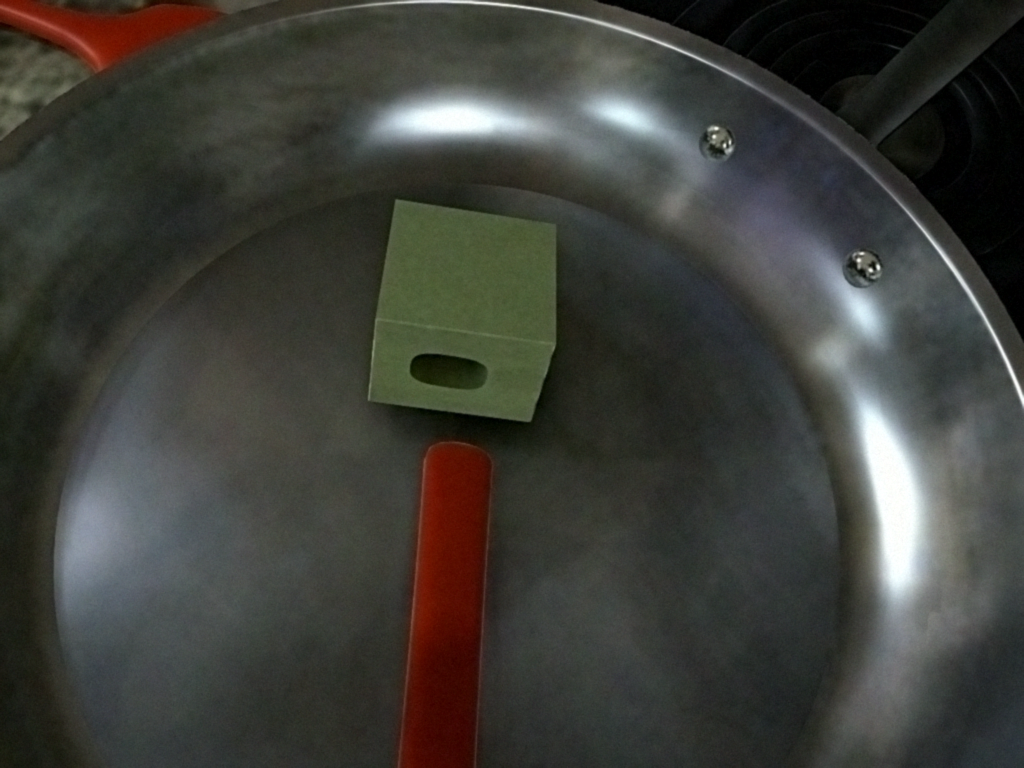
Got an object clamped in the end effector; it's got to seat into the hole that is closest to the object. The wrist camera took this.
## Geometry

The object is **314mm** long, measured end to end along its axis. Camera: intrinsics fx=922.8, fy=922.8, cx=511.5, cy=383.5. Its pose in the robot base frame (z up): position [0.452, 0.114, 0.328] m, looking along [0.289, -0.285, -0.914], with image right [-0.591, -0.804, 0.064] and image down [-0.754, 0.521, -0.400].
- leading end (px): (459, 448)
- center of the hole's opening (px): (448, 371)
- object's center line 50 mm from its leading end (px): (446, 622)
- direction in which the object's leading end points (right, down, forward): [0.01, -0.66, 0.76]
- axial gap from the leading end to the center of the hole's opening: 2.83 cm
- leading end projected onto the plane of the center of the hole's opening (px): (466, 360)
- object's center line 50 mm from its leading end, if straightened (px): (443, 643)
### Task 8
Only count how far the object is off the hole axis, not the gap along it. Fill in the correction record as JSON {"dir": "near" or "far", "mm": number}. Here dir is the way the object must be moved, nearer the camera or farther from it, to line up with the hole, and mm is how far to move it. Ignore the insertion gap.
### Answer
{"dir": "far", "mm": 5.3}
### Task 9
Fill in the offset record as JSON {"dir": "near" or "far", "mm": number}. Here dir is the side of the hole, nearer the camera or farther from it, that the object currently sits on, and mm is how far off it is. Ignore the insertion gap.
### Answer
{"dir": "near", "mm": 5.3}
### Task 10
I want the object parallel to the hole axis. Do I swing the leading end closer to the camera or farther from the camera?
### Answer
closer
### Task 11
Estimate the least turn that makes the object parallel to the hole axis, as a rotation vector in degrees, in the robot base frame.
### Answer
[-6, -8, 0]
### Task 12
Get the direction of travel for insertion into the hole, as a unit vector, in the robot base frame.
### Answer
[0.75, -0.61, -0.27]
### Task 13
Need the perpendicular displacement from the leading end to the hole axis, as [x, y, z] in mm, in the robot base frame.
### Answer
[1.8, 4.4, -5.0]
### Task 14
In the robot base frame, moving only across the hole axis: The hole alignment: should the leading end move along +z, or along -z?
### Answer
-z
